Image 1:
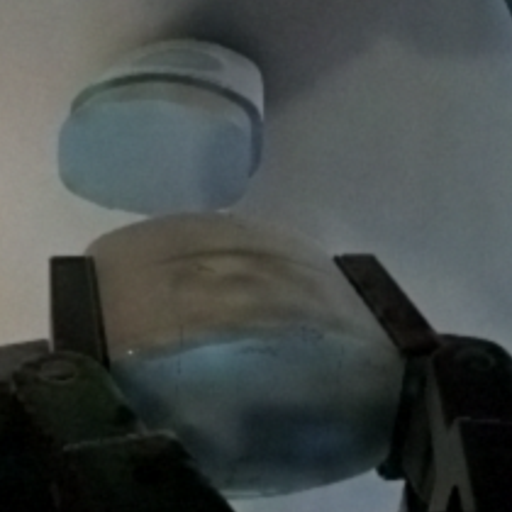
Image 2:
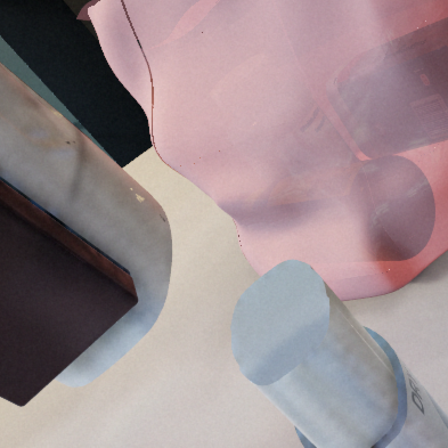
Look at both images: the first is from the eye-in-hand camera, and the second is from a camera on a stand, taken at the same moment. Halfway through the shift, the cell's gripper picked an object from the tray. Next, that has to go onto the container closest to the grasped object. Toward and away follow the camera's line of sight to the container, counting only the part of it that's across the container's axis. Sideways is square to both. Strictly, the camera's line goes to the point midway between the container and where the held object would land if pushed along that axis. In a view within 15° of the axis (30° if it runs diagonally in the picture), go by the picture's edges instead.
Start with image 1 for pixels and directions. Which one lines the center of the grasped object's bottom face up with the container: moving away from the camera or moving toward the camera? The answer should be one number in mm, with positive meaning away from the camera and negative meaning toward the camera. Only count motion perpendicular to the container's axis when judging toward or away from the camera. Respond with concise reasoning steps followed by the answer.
Image 1: leading end at (206, 289), container at (153, 159)
Image 2: leading end at (104, 273), container at (276, 314)
Let g be the gap along the axis, d the offset away from image 1's camera, and s the offset to the right in image 1
s ≈ 17.3 mm
In image 1 it looks 15.9 mm out along the axis: 0.24 g + 0.96 d - 0.17 s = 15.9
In image 2 it looks 25.8 mm out along the axis: 0.88 g + 0.2 d - 0.44 s = 25.8
Solving: g = 35.5 mm, d = 10.7 mm
Answer: -10.7
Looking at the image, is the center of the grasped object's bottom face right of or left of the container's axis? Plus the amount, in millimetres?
17.3 mm right
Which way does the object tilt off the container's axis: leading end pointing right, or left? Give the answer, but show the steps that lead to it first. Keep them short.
Leading end at (206, 289)
30 mm back along its center line: (235, 368)
If it were straight, that would be at (192, 357)
The difference has a component of 44.3 px right
At about 6.64 px/mm, that's 44.3 / 6.64 = 6.7 mm
Its back end leans asin(6.7 / 30) = 13° that way, so its leading end points left
Answer: Left
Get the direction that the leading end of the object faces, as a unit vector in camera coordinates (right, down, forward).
[0.03, -0.36, 0.93]
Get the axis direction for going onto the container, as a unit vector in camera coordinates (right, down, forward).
[0.25, -0.30, 0.92]
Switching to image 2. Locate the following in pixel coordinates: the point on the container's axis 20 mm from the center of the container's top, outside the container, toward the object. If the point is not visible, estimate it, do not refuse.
(218, 251)
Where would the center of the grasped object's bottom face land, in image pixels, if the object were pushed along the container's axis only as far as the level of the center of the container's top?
(231, 396)
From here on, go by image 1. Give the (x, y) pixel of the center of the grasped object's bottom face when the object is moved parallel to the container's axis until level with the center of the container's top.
(216, 232)
